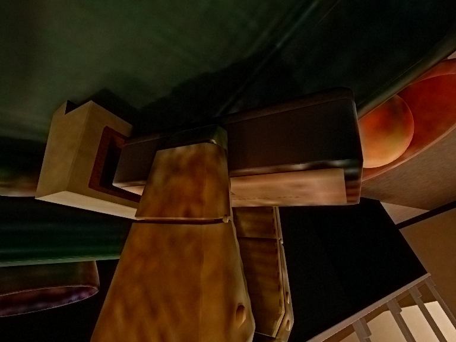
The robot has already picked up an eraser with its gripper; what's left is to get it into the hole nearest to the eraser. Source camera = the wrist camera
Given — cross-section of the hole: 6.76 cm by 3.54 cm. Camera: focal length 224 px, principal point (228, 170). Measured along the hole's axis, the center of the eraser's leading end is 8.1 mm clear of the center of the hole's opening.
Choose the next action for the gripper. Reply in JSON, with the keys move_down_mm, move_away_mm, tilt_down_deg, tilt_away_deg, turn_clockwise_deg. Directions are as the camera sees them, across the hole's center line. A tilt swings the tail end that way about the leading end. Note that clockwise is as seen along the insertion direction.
{"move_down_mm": -2.0, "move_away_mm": 2.9, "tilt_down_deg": -5, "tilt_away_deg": 0, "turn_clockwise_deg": 0}
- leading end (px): (154, 178)
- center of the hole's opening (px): (148, 176)
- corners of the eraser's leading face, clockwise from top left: (123, 138), (184, 173), (178, 208), (110, 185)
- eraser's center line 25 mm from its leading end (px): (183, 174)
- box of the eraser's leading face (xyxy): [110, 138, 184, 208]
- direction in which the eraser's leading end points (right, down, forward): [-0.89, 0.09, 0.45]
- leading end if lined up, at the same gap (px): (157, 174)
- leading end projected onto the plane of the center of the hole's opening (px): (146, 179)
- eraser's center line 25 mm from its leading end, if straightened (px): (182, 171)
